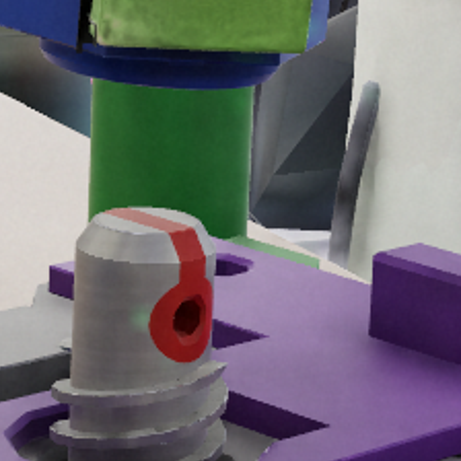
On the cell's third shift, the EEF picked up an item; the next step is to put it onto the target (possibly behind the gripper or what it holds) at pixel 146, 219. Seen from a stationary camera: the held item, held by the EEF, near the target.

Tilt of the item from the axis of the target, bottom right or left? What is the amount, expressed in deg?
3° left
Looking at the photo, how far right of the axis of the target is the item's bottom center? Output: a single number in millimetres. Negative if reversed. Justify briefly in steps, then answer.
Bottom at (158, 66), target at (146, 219)
Gap along the axis ≈ 16.0 mm
Pushed straight on, it lands at (153, 200)
Its miss has a component of 6.1 px right
Scale that way ≈ 8.71 px/mm
Offset = 6.1 / 8.71 = 0.7 mm
=> 0.7
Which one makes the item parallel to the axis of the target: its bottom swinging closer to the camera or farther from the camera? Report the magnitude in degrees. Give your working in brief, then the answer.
If it were straight, the item would be seen about 79° from end-on
It's seen about 79° from end-on
Its back end leans 79 - 79 = 0°
=> 0°
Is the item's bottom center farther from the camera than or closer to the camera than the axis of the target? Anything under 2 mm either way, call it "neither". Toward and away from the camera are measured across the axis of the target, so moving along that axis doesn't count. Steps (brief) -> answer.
Bottom at (158, 66), target at (146, 219)
Gap along the axis ≈ 16.0 mm
Pushed straight on, it lands at (153, 200)
Its miss has a component of 19.6 px farther from the camera
Scale that way ≈ 2.13 px/mm
Offset = 19.6 / 2.13 = 9.2 mm
=> Farther
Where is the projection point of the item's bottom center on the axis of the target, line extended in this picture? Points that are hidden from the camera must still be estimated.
(152, 82)
